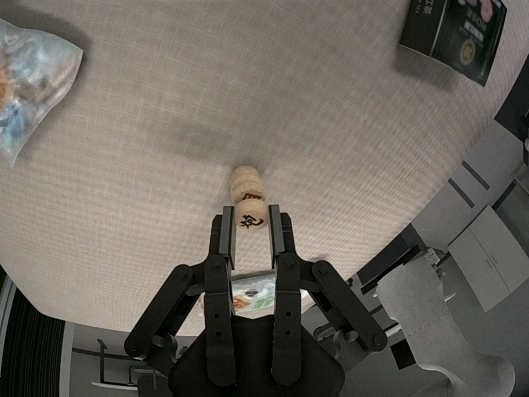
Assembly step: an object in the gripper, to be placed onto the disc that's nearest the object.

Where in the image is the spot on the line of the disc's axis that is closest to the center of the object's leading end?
(251, 208)
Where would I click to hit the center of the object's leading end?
(251, 209)
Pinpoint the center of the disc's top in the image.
(249, 201)
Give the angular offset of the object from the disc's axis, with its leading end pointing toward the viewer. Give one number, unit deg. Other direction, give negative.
1
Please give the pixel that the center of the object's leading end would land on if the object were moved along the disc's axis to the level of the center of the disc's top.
(250, 201)
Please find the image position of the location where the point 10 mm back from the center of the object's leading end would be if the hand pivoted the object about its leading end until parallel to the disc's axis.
(254, 219)
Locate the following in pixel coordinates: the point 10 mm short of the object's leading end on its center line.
(252, 220)
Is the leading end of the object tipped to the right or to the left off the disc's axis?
Right
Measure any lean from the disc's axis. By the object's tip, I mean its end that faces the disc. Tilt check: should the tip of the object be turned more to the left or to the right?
left
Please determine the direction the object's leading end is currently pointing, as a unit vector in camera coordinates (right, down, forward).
[-0.05, -0.73, 0.69]
